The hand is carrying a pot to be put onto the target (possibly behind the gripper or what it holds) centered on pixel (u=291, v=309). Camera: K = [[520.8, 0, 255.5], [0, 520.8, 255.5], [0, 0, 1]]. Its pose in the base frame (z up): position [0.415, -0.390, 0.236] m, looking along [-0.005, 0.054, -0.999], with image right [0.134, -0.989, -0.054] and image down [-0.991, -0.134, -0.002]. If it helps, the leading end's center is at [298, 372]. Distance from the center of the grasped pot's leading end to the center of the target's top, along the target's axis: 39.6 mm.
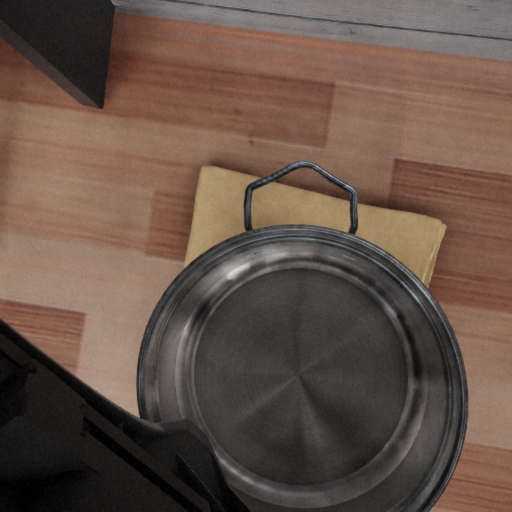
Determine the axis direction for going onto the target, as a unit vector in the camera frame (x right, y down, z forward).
[0.05, 0.00, 1.00]
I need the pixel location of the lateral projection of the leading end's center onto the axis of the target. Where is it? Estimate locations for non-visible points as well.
[292, 320]
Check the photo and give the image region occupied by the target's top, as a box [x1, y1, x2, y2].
[145, 161, 443, 460]
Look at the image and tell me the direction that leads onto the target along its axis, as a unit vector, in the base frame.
[0.00, 0.00, -1.00]
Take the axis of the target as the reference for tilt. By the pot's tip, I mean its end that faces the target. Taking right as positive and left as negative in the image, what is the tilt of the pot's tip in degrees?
3°
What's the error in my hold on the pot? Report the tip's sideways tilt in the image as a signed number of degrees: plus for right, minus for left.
3°
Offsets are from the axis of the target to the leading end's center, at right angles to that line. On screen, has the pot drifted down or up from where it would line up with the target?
Down
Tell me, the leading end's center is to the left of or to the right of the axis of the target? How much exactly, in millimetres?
2 mm right
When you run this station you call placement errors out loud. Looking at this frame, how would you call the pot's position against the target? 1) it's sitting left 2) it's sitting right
2
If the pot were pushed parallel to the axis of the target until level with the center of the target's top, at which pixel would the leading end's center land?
[295, 352]
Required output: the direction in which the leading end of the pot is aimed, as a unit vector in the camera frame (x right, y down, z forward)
[0.10, 0.10, 0.99]
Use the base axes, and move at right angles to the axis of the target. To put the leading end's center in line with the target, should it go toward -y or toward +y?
+y
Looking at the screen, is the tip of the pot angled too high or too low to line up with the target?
Too low
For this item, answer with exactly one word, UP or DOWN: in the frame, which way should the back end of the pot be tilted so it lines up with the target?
DOWN
